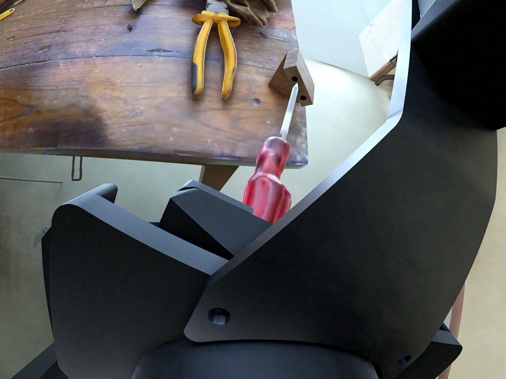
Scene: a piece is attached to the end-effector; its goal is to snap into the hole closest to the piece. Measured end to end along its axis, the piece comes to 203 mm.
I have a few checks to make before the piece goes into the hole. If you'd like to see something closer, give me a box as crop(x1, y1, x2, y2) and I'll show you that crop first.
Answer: crop(250, 30, 350, 130)
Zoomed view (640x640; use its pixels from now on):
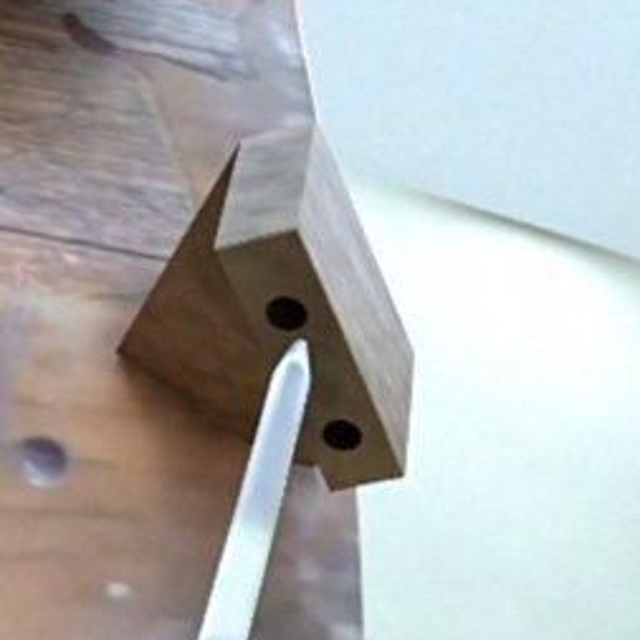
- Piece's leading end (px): [300, 345]
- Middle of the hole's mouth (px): [286, 313]
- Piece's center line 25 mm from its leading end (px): [277, 422]
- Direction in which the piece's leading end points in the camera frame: [0.27, -0.77, 0.59]
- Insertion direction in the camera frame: [0.21, -0.85, 0.49]
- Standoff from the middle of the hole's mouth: 4.7 mm
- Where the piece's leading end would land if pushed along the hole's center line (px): [303, 329]
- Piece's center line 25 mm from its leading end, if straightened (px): [284, 441]

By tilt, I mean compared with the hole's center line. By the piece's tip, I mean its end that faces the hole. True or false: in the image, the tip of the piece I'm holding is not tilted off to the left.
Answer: True

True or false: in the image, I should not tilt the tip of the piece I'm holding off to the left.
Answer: False

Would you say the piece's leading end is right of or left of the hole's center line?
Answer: Right

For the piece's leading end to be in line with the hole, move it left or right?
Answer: Left

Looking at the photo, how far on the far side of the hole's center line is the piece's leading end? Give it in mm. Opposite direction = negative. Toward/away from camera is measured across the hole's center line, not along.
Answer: 2.4

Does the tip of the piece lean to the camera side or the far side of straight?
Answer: It leans to the far side, by 7°.

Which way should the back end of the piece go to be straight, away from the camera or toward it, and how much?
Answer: Away from the camera, 7 degrees.
